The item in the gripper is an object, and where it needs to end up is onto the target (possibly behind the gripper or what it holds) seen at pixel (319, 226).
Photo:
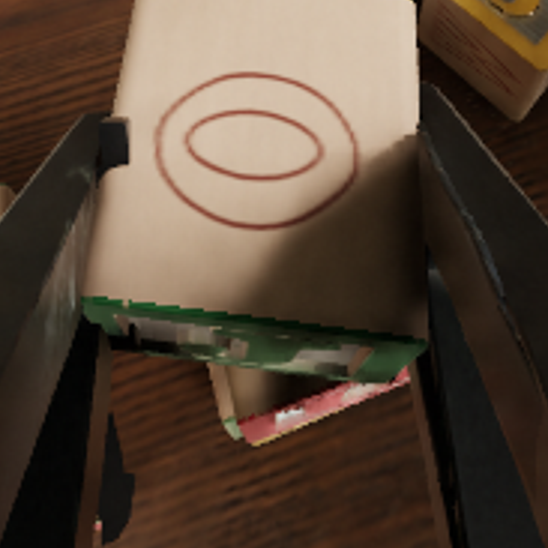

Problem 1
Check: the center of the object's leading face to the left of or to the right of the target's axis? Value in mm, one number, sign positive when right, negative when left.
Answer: -7.3
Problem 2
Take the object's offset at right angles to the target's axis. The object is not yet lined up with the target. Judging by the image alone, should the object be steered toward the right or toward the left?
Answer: Toward the right
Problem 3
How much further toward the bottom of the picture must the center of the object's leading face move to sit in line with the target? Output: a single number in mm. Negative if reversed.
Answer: 1.0
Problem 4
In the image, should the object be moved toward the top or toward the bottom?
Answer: Bottom
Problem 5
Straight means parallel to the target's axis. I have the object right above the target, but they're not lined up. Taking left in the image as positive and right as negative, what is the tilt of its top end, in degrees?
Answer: -3°
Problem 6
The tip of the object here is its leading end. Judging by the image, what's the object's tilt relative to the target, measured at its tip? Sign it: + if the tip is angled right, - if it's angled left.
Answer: -3°
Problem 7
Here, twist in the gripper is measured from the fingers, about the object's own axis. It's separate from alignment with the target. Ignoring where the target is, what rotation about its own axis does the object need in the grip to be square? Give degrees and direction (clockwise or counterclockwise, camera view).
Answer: 8° counterclockwise
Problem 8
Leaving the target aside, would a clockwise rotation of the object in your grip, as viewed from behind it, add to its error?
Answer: Yes
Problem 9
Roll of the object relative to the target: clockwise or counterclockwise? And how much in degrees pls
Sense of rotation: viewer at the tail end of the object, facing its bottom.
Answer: 22° clockwise
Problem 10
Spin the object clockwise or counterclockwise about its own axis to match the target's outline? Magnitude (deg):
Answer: 22° counterclockwise
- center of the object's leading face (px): (258, 211)
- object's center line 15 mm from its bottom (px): (261, 174)
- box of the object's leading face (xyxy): [110, 71, 384, 386]
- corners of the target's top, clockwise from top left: (175, 137), (382, 70), (488, 330), (238, 427)
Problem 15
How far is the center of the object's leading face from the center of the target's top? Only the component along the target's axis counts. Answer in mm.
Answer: Unclear from nearly end-on: roughly 0 to 5 mm. A side view would settle it.
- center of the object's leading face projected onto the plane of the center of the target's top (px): (259, 217)
